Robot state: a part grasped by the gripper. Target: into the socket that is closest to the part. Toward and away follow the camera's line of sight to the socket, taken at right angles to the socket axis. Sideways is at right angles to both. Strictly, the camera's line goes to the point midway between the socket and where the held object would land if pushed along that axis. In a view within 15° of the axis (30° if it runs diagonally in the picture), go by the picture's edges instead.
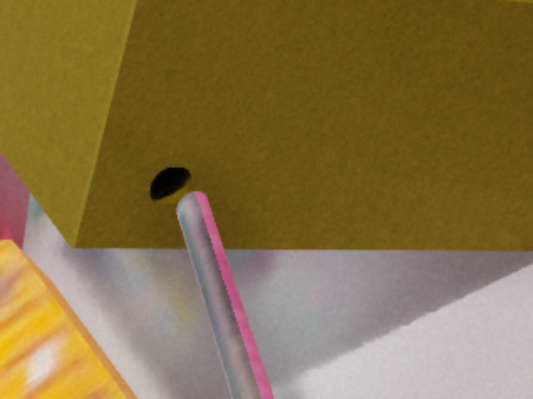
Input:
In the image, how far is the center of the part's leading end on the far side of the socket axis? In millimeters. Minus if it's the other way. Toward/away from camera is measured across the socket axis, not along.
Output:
-0.1

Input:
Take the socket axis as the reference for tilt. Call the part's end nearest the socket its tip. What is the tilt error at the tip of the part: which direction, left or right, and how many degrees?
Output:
Right, 13°

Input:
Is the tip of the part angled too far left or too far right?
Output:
Too far right

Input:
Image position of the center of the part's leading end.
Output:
(191, 204)

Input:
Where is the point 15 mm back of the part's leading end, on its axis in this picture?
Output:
(221, 288)

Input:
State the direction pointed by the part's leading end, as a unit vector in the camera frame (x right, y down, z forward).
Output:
[-0.18, -0.49, 0.85]

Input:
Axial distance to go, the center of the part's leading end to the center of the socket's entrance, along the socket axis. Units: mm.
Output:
5.1 mm

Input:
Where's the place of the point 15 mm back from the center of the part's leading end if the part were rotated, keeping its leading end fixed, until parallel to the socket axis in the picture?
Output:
(252, 274)

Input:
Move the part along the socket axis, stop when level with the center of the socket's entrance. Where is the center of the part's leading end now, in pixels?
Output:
(172, 183)
